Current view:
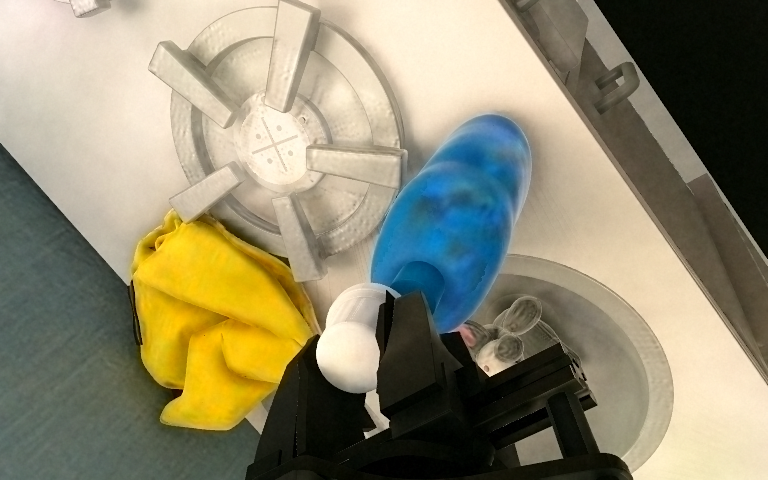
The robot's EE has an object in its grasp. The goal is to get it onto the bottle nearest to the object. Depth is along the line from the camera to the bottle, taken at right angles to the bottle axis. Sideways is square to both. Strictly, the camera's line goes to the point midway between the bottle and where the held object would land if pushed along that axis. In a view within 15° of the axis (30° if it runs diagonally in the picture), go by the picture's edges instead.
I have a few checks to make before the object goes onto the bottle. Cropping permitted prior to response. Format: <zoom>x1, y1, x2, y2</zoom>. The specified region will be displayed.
<zoom>280, 210, 470, 400</zoom>
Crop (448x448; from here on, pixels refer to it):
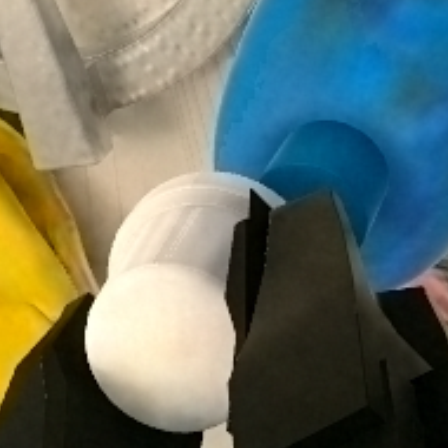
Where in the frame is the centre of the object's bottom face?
(218, 266)
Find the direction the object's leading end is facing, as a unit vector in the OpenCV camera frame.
[0.20, -0.25, 0.95]
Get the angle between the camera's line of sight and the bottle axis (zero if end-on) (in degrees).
35
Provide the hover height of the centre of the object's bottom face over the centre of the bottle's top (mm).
9
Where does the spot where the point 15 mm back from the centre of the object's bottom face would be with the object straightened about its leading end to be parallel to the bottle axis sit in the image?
(173, 337)
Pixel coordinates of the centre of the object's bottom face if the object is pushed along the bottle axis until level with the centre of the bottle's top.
(243, 228)
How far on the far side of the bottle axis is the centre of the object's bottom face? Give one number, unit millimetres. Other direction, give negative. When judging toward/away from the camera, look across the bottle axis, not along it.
7
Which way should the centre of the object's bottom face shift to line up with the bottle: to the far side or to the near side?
near side
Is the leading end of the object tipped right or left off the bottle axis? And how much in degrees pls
2° left
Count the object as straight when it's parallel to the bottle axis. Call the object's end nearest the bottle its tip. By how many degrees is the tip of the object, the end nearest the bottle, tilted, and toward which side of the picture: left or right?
2° to the left
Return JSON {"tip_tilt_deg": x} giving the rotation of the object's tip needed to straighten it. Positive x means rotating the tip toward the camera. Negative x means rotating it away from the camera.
{"tip_tilt_deg": 13}
